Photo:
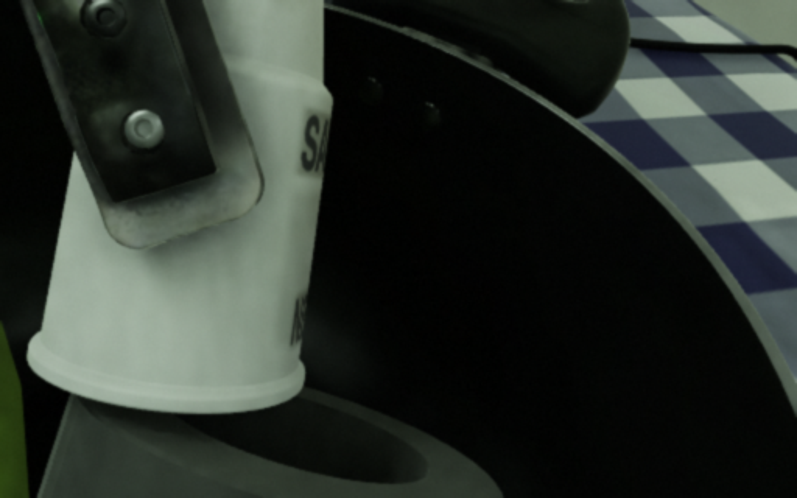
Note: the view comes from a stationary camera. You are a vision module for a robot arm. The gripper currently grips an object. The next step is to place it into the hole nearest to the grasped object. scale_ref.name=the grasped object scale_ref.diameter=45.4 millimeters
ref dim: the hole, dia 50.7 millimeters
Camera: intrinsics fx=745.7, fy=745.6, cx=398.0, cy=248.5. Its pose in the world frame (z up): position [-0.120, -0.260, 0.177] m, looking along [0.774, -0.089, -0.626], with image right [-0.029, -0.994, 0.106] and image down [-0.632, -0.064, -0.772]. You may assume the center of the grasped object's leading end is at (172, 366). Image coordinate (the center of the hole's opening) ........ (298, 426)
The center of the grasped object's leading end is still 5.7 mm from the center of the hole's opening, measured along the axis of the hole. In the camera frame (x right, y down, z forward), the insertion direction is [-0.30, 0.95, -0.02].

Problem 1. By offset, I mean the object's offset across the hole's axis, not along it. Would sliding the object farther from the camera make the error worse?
No
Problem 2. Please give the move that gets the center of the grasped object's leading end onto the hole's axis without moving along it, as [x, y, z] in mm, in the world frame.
[2.1, -23.4, -9.1]
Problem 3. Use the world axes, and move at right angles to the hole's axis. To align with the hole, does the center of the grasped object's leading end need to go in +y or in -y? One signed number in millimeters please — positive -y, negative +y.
23
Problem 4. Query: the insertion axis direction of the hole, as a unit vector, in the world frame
[-0.61, 0.24, -0.75]
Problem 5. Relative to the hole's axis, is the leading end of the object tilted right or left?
right
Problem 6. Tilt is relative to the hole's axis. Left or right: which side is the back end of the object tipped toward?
Left
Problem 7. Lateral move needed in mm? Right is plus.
24 mm
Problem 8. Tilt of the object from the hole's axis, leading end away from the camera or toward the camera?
away
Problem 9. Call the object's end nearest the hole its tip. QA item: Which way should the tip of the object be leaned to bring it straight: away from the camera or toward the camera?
The tip should be leaned 6° toward the camera.
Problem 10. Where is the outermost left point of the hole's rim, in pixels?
(163, 389)
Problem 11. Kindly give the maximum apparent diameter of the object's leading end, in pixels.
276 px
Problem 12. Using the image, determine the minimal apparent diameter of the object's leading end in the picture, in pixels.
82 px
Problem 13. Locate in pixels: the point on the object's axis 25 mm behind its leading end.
(194, 223)
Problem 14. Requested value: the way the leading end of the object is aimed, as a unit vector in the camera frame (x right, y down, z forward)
[-0.18, 0.98, 0.10]
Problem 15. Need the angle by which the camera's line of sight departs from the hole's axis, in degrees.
76 degrees
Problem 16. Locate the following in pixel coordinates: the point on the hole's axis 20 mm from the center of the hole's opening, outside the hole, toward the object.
(331, 323)
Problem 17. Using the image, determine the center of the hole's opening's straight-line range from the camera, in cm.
14.3 cm
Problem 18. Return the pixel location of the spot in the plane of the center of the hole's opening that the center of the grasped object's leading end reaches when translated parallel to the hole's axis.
(162, 397)
